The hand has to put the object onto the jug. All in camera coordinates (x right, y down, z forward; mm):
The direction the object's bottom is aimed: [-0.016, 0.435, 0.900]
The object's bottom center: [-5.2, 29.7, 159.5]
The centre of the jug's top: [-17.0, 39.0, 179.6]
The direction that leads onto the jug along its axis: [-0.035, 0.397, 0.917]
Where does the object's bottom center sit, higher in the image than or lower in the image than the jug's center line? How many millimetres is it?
0.6 mm higher

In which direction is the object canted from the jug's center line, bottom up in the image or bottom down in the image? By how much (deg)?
2 degrees down

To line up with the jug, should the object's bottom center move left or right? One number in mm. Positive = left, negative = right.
+11.0

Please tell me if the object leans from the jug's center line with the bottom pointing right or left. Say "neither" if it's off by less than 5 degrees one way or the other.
neither
